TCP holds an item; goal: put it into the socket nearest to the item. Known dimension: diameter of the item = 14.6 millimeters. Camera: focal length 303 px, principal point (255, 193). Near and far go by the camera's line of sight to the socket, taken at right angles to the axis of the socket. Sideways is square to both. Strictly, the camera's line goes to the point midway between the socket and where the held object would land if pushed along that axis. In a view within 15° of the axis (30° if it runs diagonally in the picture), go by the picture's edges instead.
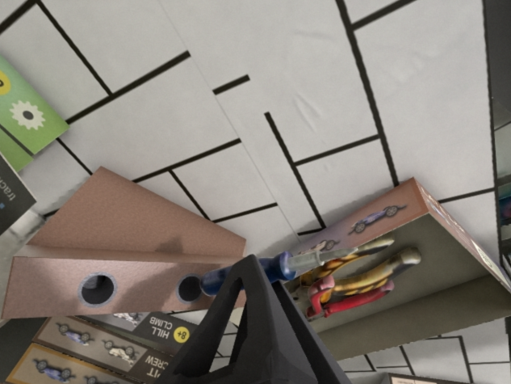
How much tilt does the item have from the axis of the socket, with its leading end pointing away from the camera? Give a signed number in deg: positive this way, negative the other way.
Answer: -5

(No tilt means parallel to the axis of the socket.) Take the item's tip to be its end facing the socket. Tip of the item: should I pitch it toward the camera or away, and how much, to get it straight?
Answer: Away, 5°

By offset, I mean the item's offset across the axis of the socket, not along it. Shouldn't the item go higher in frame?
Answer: No

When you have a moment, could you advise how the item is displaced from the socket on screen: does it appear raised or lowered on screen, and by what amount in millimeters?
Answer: Raised, 7 mm

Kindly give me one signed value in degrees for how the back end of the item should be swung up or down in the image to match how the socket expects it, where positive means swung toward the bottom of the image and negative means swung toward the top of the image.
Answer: +24°

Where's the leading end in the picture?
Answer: (205, 284)

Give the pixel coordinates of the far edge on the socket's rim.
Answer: (200, 294)

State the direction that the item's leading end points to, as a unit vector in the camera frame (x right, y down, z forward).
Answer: [-0.73, 0.33, 0.60]

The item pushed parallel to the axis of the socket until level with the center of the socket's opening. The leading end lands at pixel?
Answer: (196, 279)

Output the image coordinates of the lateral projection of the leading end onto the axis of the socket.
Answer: (199, 294)

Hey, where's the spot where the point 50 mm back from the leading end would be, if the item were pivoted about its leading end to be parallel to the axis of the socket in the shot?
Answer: (247, 307)
